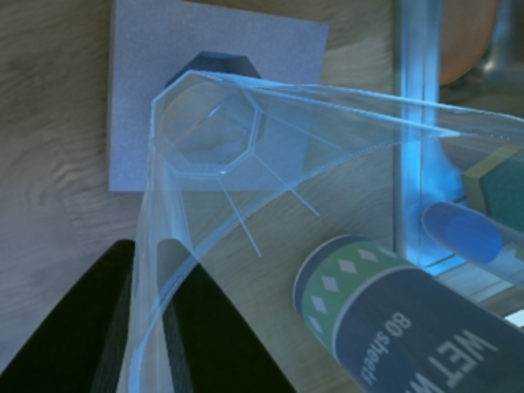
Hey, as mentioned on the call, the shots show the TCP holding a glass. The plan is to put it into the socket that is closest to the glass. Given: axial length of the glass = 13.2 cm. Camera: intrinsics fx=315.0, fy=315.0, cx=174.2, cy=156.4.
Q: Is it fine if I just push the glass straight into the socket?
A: Not yet. Tilt the glass's rear end 8.6 deg up in the image and 3.4 deg away from the camera, pivoting on its leading end. Move the glass 11 mm up in the image and 9 mm away from the camera. Then push it straight in.
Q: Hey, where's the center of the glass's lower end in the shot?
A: (203, 126)
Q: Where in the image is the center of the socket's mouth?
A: (217, 111)
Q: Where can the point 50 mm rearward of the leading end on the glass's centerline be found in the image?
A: (230, 161)
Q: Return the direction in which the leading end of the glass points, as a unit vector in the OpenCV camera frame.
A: [-0.13, -0.37, 0.92]
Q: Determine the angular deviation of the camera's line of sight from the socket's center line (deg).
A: 22.9 deg
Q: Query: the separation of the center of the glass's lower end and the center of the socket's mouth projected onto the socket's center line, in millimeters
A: 12 mm
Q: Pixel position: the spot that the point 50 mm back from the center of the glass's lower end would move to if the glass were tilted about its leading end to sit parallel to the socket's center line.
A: (245, 146)
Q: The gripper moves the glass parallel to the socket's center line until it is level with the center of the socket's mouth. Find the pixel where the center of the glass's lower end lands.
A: (196, 123)
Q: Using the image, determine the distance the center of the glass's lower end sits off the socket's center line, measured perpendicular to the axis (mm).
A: 14 mm
